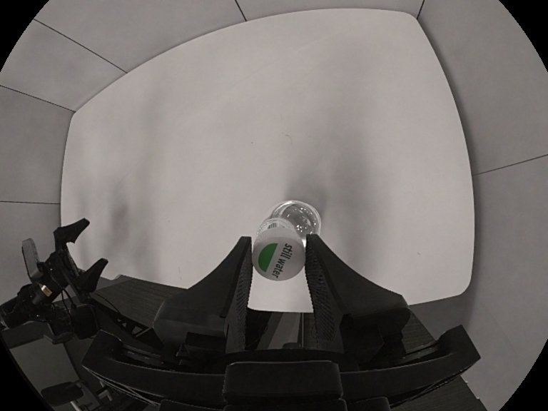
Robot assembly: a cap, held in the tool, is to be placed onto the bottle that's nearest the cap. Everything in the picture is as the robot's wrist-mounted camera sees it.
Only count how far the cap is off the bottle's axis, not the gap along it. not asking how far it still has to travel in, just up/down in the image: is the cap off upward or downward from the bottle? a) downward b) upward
a
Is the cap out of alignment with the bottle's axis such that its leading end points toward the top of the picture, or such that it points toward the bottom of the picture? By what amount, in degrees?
Up, 19 degrees
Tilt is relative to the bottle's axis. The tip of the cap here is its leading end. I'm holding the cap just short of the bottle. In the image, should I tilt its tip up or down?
Down
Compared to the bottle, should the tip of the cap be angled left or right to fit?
Right.
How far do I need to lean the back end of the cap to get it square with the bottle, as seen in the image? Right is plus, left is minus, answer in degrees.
-11°
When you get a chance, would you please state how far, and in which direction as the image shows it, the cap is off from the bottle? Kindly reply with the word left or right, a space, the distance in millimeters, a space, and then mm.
right 6 mm
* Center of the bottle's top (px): (273, 239)
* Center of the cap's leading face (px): (278, 250)
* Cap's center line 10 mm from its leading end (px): (278, 258)
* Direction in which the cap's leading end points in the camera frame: [0.02, -0.31, 0.95]
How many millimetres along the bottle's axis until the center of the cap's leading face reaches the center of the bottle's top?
Hard to tell at this size: probably 0 to 15 mm. A closer look would settle it.
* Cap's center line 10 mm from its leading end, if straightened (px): (275, 253)
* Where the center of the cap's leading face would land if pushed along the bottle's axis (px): (282, 247)
